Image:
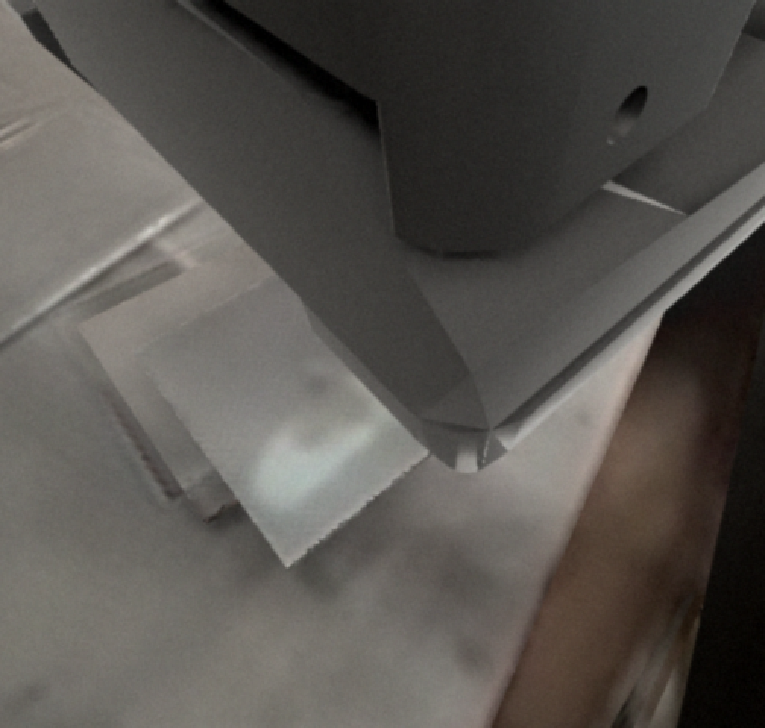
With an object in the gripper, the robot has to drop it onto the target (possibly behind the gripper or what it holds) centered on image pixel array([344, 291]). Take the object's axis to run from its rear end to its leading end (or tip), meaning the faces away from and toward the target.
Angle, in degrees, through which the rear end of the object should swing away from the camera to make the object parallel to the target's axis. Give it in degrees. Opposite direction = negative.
-1

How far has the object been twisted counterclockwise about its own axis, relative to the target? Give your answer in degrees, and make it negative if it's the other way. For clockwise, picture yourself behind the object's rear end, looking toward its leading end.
1

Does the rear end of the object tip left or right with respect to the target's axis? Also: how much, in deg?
left, 1°

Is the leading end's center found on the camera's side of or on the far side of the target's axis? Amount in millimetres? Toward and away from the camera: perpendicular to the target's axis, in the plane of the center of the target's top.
camera's side, 9.5 mm

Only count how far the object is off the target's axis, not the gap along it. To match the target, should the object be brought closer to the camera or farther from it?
Farther

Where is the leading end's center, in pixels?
(412, 315)

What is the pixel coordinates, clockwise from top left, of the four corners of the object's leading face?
(136, 357), (485, 164), (647, 280), (288, 571)

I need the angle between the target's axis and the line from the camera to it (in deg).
40°

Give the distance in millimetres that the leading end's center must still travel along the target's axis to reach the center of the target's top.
3.3 mm

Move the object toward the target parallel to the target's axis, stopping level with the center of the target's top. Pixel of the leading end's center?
(411, 323)

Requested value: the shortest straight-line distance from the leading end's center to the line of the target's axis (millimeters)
20.0 mm
